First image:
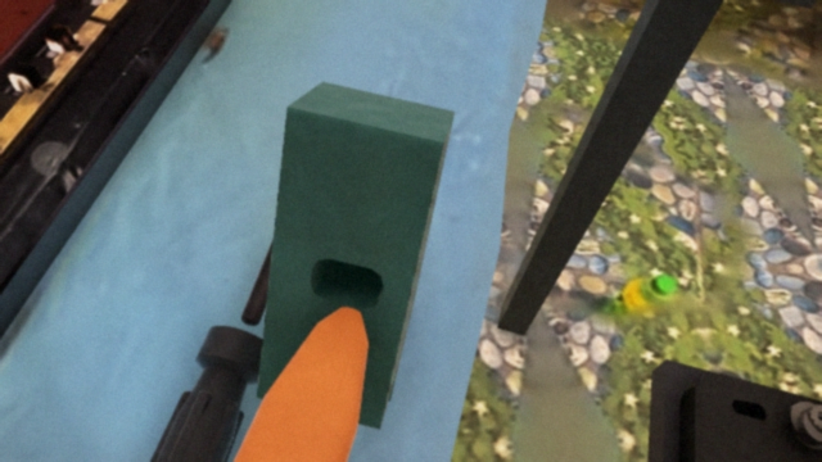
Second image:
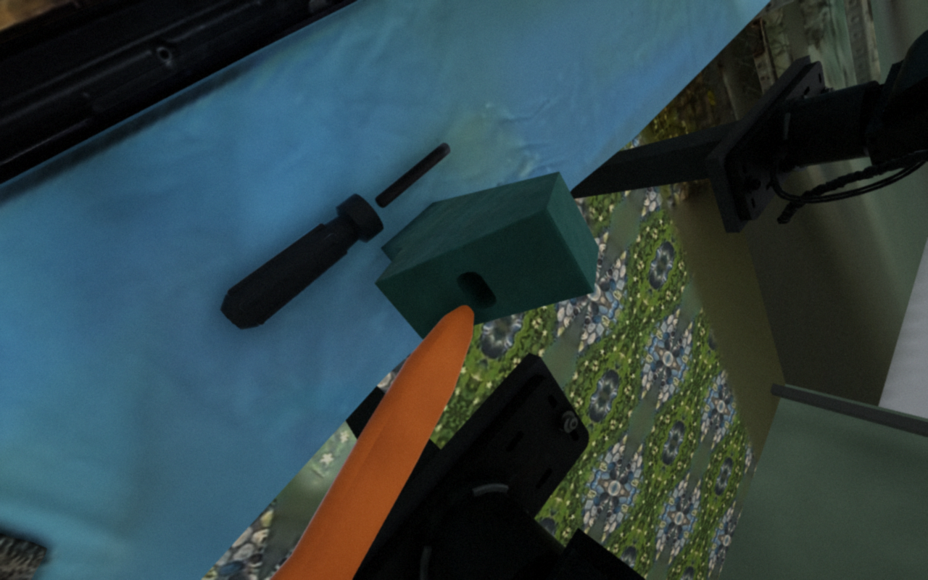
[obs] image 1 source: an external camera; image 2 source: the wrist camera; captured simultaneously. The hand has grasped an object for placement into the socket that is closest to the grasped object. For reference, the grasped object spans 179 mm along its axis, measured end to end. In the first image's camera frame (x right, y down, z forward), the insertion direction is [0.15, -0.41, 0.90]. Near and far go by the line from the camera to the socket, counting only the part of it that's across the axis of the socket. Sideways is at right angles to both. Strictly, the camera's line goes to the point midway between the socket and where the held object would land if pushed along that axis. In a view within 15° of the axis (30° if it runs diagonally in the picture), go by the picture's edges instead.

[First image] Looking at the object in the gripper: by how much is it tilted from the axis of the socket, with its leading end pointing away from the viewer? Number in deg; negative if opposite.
-5
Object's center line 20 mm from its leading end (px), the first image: (323, 382)
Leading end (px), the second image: (466, 311)
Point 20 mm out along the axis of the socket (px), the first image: (321, 334)
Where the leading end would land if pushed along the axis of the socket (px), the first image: (356, 302)
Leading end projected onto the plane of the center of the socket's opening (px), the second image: (471, 299)
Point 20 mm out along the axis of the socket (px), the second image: (457, 330)
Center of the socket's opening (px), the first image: (346, 284)

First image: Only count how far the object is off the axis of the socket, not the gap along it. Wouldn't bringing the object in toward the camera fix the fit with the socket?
Yes

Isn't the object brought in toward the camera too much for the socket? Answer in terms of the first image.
No
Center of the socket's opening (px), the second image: (476, 290)
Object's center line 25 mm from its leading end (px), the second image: (434, 367)
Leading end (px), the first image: (349, 317)

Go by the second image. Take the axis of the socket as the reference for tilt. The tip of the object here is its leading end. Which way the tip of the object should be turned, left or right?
It should be turned to the left.

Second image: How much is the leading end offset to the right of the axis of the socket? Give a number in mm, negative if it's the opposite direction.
-0.2
